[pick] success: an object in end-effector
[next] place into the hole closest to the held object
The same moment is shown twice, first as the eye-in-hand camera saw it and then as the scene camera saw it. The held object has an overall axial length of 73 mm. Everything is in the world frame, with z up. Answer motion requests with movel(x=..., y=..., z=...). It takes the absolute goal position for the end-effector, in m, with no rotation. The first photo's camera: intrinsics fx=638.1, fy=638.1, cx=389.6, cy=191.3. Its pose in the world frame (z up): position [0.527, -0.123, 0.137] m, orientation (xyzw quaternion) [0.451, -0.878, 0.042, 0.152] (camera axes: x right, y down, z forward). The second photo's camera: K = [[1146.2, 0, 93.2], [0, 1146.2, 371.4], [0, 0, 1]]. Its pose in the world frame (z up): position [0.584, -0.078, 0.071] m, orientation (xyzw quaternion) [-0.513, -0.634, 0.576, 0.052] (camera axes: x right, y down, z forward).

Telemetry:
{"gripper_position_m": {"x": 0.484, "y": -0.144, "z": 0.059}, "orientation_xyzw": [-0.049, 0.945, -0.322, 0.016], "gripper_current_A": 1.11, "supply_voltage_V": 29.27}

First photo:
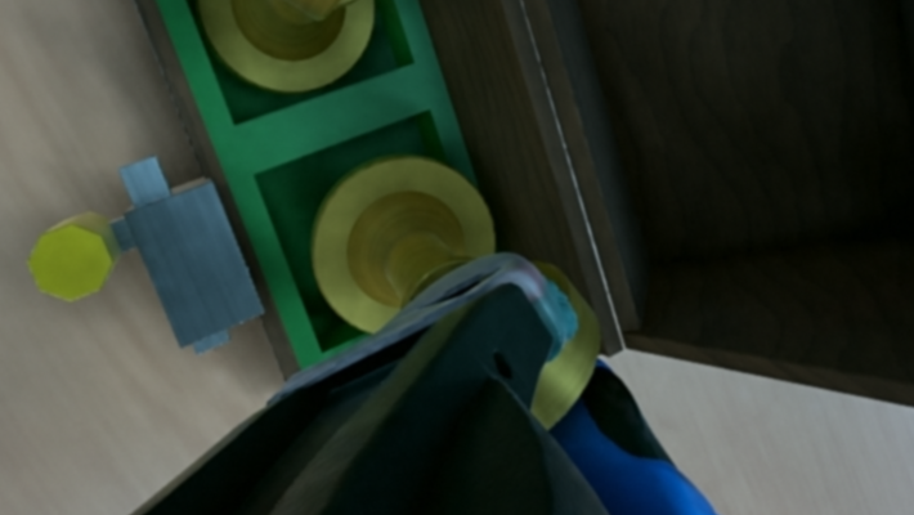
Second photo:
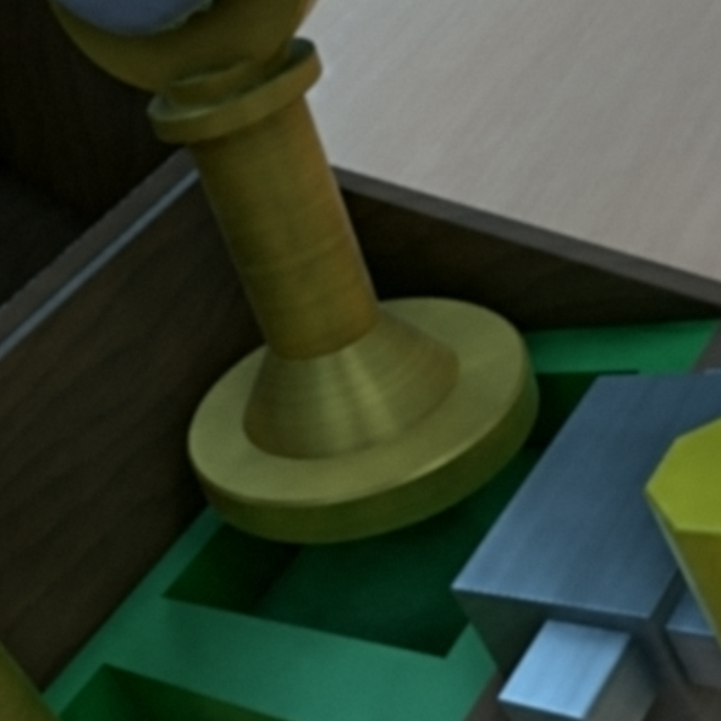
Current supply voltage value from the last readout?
29.27 V
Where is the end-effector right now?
{"x": 0.484, "y": -0.144, "z": 0.059}
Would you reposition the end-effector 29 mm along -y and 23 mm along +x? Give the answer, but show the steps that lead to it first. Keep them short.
Now at {"x": 0.484, "y": -0.144, "z": 0.059}
Move by {"x": 0.023, "y": -0.029, "z": 0.000}
x: 0.484 + 0.023 = 0.507
y: -0.144 - 0.029 = -0.173
z: 0.059 + 0.000 = 0.059
=> movel(x=0.507, y=-0.173, z=0.059)
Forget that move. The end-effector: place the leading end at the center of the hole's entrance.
movel(x=0.488, y=-0.142, z=0.053)
